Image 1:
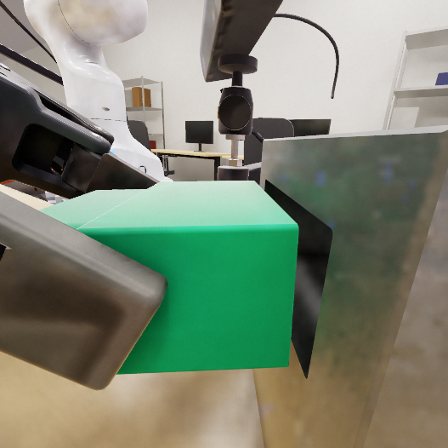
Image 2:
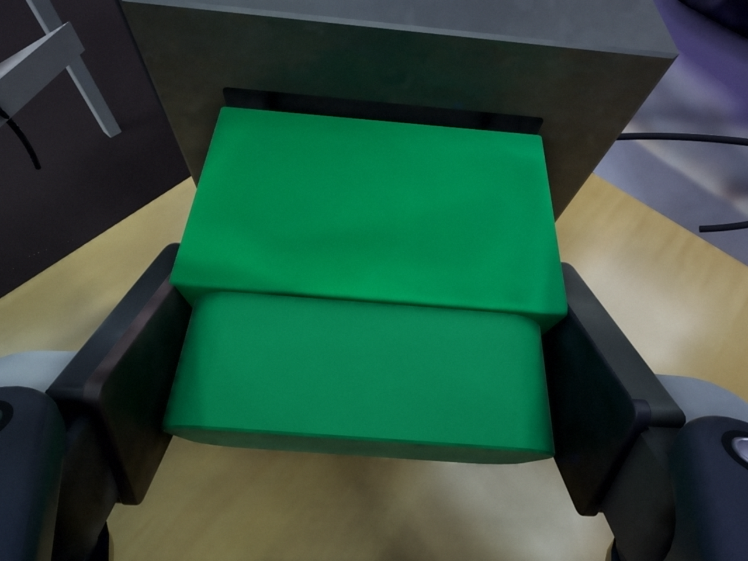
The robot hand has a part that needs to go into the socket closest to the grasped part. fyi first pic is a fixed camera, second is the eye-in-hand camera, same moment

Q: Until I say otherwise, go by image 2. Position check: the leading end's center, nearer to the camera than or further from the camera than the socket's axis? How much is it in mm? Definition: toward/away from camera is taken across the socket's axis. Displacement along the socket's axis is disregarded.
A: 0.8 mm nearer
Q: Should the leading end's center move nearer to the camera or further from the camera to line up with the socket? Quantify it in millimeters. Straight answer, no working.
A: 0.8 mm further
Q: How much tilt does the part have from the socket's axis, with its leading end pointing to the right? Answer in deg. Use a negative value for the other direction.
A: 1
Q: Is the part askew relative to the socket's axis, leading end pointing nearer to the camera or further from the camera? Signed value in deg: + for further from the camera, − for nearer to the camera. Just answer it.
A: -3
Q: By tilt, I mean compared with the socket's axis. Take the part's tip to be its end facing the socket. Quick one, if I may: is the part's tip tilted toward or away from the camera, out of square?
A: Toward
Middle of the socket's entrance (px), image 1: [279, 247]
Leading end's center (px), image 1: [265, 244]
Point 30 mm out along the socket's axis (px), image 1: [180, 245]
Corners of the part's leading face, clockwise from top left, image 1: [254, 180], [299, 225], [288, 369], [252, 251]
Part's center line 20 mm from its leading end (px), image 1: [199, 246]
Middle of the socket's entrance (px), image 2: [378, 162]
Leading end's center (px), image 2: [377, 173]
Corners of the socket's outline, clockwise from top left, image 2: [221, 86], [545, 117], [493, 217], [250, 197]
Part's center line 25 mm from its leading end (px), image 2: [370, 271]
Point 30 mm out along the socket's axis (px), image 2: [373, 274]
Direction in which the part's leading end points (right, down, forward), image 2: [0.06, -0.89, 0.45]
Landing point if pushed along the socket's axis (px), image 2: [378, 160]
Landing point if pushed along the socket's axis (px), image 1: [279, 244]
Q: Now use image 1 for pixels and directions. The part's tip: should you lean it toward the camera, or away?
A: away
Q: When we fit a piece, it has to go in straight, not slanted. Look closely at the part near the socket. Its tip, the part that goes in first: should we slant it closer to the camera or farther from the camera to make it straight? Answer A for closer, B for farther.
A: B
